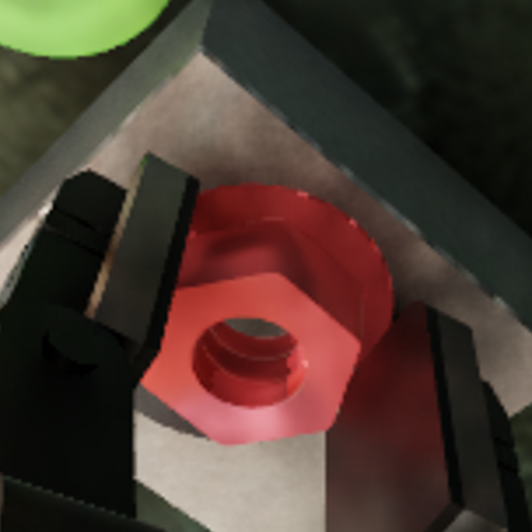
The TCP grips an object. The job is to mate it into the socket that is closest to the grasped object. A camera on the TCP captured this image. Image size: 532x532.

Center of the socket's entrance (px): [227, 329]
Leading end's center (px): [258, 297]
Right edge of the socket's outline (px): [378, 355]
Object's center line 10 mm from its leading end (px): [251, 346]
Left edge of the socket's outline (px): [76, 303]
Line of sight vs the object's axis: 36 degrees
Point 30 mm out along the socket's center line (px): [194, 505]
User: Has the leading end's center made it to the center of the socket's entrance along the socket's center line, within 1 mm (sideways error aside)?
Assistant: Yes
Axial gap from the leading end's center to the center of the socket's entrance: 1 mm
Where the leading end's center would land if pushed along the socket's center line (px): [259, 292]
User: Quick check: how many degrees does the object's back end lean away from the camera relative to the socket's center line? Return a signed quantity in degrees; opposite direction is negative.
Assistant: -2
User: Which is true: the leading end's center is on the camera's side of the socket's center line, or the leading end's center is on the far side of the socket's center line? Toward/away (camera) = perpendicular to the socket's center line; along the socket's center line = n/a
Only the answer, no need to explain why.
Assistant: Camera's side
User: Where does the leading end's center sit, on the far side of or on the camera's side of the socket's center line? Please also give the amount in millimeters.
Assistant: 7 mm to the camera's side
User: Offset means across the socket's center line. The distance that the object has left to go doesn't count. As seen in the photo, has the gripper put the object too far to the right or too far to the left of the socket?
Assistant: It has put it too far to the right.
